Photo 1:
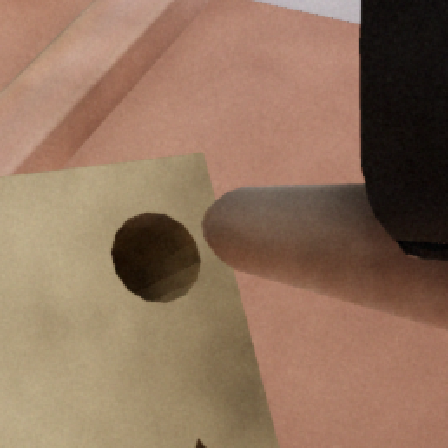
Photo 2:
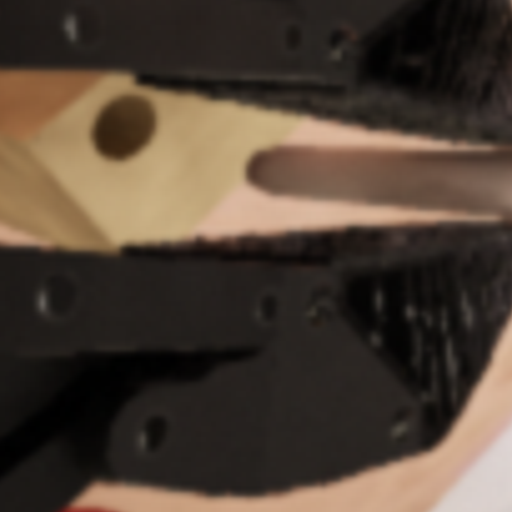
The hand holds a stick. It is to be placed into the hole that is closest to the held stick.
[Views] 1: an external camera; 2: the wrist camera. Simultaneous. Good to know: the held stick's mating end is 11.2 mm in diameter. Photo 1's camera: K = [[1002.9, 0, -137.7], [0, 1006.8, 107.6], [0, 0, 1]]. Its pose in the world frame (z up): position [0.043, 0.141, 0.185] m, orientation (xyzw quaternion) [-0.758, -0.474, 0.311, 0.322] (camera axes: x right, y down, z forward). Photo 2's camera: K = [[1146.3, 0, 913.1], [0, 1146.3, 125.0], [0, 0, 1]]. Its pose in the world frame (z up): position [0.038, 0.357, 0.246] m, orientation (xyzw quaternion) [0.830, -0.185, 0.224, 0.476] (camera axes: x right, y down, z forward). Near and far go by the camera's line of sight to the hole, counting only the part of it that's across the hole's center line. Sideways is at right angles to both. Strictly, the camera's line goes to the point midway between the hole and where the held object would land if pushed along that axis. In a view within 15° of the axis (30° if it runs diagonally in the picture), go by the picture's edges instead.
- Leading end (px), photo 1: x=229, y=226
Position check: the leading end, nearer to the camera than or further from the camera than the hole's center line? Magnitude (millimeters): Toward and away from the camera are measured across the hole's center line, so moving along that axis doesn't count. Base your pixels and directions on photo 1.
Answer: 2.2 mm nearer
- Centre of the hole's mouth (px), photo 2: x=125, y=127
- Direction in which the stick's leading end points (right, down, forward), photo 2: [-1.00, -0.05, 0.07]
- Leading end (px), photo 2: x=257, y=169
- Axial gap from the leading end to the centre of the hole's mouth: 26.4 mm
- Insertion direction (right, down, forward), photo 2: [-0.93, -0.27, 0.25]
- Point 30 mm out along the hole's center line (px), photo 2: x=262, y=175
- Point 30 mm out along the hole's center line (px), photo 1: x=256, y=202
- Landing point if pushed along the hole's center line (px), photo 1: x=145, y=270
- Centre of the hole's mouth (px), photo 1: x=155, y=256
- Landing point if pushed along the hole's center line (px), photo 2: x=137, y=128
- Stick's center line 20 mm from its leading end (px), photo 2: x=370, y=176
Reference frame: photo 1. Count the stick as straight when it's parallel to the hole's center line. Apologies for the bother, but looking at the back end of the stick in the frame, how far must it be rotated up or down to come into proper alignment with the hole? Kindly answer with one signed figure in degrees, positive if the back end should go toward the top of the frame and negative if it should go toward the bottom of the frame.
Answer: +15.6°
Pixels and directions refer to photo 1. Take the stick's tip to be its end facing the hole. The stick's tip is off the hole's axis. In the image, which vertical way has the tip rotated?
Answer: Up
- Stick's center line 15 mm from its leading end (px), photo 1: x=308, y=236
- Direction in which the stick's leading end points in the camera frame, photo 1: [-0.12, 0.06, 0.99]
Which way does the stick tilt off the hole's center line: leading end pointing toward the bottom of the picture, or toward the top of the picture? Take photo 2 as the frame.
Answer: Down
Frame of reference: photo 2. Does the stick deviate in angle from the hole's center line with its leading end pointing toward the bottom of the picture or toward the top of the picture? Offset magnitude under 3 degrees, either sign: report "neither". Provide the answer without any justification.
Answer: Down
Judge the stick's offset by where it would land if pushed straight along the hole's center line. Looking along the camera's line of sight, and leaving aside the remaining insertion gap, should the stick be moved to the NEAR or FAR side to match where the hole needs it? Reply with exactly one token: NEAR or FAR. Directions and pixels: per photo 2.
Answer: NEAR
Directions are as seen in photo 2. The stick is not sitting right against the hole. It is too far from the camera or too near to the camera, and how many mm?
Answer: Too far from the camera, by 2.4 mm.
